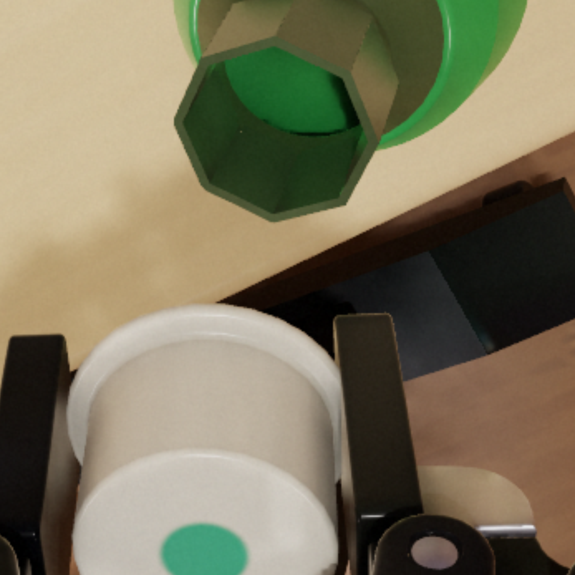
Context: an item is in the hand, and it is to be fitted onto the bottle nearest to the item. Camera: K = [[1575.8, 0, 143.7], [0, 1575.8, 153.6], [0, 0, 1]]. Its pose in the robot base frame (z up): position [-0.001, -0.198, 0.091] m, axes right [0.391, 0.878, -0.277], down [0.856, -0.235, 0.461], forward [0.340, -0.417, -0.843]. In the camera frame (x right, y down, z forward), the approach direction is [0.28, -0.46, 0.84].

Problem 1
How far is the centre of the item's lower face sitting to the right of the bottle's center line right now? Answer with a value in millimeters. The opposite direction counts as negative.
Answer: 7.1
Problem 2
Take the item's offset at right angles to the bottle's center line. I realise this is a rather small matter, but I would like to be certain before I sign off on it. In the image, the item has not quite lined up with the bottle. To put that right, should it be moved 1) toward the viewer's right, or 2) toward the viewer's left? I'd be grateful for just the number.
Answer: 2
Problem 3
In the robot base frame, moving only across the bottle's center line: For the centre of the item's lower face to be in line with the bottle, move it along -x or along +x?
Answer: -x
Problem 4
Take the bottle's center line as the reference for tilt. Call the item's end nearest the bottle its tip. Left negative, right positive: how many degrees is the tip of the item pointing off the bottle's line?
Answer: -12°
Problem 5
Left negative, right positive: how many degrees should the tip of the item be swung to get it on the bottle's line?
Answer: 12°
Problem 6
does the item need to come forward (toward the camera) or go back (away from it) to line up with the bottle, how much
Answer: forward, 18.6 mm
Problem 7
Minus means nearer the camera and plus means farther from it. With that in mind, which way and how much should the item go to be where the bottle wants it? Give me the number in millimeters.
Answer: -18.6 mm
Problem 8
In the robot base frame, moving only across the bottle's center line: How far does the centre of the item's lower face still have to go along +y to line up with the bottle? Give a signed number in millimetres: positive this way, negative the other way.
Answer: 7.0
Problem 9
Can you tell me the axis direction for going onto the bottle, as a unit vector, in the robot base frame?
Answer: [0.00, 0.00, -1.00]
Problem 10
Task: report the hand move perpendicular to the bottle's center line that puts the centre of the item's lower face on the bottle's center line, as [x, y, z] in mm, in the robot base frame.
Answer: [-18.6, 7.0, 0.0]
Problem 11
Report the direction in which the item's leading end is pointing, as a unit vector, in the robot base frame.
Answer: [-0.13, -0.17, -0.98]
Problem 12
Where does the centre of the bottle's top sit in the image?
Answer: (274, 132)
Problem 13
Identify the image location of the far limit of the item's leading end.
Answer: (167, 517)
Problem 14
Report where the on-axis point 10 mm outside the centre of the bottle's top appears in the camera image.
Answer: (258, 166)
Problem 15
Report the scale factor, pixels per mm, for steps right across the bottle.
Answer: 7.2
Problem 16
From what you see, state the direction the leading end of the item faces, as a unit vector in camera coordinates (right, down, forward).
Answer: [0.07, -0.52, 0.85]
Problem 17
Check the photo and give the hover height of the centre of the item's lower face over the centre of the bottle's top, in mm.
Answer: 39.5 mm
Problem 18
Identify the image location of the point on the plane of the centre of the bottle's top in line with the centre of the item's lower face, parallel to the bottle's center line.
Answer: (276, 253)
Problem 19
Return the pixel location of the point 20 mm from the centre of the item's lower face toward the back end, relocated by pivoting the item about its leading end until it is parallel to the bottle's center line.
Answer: (168, 523)
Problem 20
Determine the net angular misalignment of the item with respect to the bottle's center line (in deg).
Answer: 12°
